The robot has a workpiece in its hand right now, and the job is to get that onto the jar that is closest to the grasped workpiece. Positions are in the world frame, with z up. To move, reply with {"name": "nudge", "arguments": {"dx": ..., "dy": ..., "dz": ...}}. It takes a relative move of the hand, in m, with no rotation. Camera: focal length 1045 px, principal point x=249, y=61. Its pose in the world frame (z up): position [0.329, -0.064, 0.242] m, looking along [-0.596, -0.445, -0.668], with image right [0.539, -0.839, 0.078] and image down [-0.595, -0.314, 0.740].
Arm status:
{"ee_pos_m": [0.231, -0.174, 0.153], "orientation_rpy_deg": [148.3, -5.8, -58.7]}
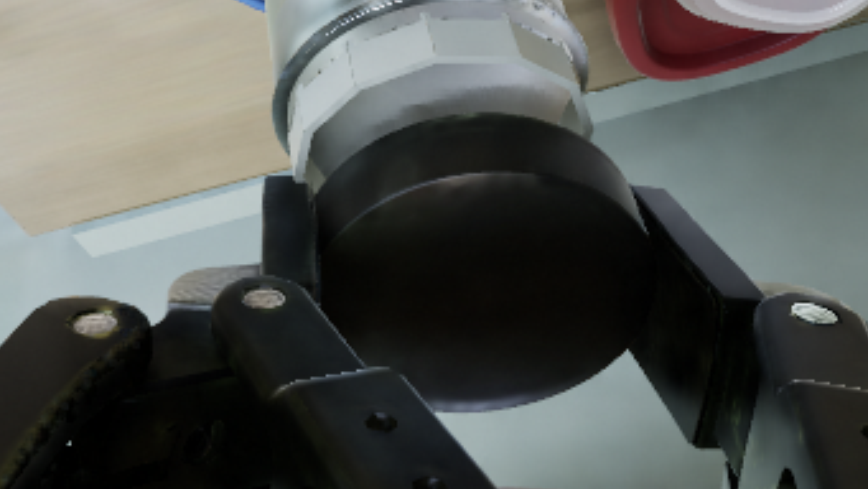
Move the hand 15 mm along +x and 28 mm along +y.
{"name": "nudge", "arguments": {"dx": 0.015, "dy": 0.028, "dz": 0.000}}
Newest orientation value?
[148.3, -5.8, -58.7]
